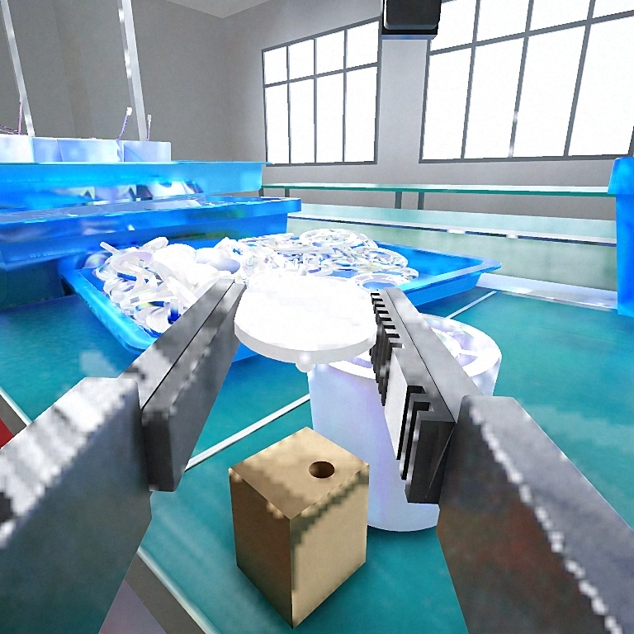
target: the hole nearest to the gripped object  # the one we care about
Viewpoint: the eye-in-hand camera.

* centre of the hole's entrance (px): (321, 469)
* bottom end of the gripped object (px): (305, 368)
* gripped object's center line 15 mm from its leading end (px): (308, 312)
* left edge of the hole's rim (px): (308, 469)
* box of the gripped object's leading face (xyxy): [295, 362, 315, 374]
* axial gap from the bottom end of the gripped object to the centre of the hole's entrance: 2.72 cm
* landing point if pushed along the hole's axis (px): (306, 465)

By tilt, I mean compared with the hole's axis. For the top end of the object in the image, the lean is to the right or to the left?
right

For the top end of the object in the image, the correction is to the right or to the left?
left

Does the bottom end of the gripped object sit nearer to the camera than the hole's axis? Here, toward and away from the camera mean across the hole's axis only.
no

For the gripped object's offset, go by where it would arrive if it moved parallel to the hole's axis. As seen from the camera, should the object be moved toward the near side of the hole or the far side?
near

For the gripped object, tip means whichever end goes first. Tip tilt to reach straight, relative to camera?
11° toward the camera.
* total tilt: 11°
